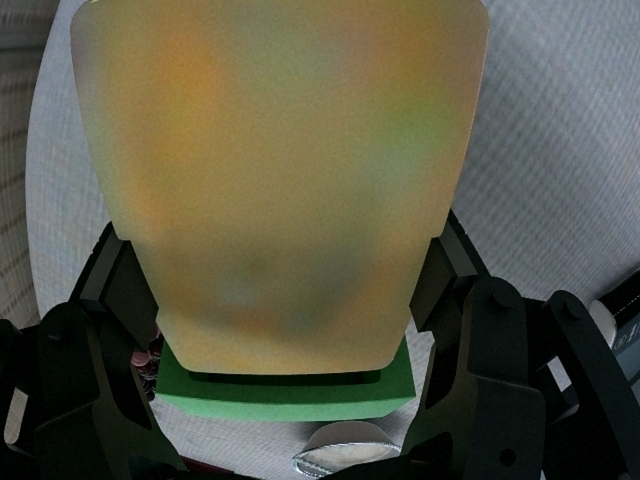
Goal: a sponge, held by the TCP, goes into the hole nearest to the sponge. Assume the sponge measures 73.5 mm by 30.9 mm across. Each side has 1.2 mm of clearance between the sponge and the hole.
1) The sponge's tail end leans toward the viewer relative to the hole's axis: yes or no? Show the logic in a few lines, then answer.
If it were straight, the sponge would be seen about 23° from end-on
It's seen about 34° from end-on
Its tail end leans 34 - 23 = 11° away from the viewer, so its leading end points toward the viewer
So: No

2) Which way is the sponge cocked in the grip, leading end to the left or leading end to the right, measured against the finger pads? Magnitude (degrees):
0°

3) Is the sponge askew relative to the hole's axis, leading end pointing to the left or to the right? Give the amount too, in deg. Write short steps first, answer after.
Leading end at (285, 340)
50 mm back along its center line: (278, 228)
If it were straight, that would be at (282, 256)
The difference has a component of 4.0 px to the left
At about 4.1 px/mm, that's 4.0 / 4.1 = 1.0 mm
Its tail end leans asin(1.0 / 50) = 1° that way, so its leading end points to the right
So: Right, 1°

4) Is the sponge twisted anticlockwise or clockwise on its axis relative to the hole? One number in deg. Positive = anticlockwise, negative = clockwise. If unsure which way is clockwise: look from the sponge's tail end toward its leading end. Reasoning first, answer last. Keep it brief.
Across its leading end, its midline runs from (189, 337) to (382, 335)
Matched to the hole, that would run from (189, 336) to (382, 337)
So it's rolled about 1° anticlockwise
So: 1

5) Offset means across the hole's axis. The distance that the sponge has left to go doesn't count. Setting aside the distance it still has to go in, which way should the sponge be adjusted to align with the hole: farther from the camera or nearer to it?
Farther
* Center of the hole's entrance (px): (284, 346)
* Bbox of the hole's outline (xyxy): [187, 306, 382, 382]
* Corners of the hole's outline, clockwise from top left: (199, 306), (371, 310), (382, 382), (187, 380)
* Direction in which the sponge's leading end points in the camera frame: [-0.04, 0.79, 0.61]
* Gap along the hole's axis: 10.7 mm
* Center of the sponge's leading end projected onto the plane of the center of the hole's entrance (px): (285, 350)
